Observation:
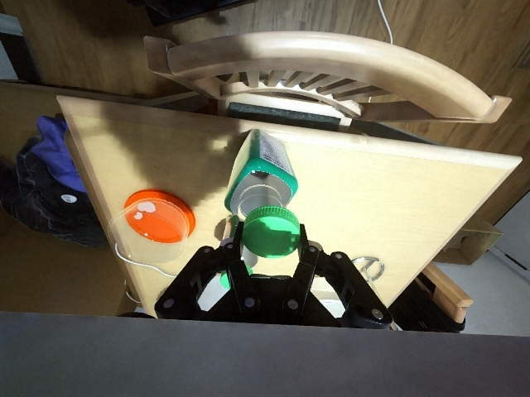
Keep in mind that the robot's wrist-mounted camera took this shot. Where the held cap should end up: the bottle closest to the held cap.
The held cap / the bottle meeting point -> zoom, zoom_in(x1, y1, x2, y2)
zoom_in(220, 160, 340, 280)
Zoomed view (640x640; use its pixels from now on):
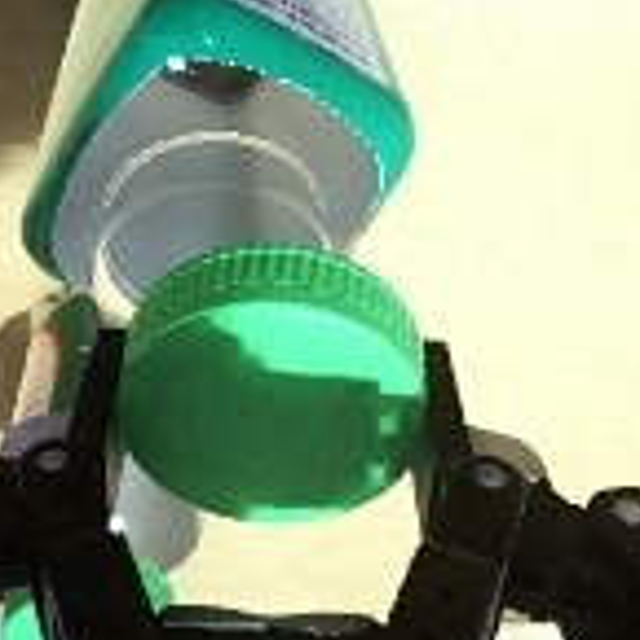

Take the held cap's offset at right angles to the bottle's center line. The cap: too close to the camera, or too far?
Too far

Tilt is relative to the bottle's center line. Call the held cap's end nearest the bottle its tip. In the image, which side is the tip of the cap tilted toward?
Right

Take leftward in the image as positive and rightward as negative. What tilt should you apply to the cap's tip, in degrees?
5°

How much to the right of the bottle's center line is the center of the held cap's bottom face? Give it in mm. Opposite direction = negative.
+11
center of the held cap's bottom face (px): (273, 361)
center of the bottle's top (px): (214, 245)
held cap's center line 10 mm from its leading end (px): (271, 397)
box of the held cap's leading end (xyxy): [125, 242, 423, 462]
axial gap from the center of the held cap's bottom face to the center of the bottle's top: 36 mm
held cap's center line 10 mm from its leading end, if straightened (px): (276, 396)
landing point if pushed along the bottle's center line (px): (264, 256)
